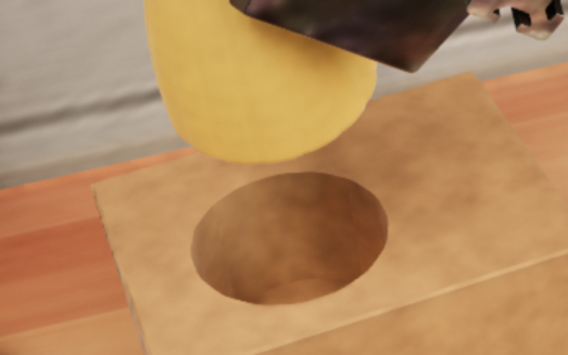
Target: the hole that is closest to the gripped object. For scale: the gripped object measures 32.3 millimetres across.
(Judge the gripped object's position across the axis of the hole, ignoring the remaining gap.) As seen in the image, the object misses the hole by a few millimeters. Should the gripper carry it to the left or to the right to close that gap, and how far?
To the left, 1.9 mm

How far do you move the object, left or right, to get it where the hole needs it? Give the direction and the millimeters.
1.9 mm left

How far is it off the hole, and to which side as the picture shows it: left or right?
1.9 mm to the right

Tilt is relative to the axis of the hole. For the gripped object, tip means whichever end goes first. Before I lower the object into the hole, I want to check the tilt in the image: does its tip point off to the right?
Yes

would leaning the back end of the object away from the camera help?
yes

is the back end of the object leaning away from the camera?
no

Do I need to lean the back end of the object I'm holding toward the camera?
No.

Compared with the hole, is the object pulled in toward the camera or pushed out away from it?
Pulled in

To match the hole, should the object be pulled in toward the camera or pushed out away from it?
Pushed out

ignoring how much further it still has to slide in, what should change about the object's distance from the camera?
make it farther
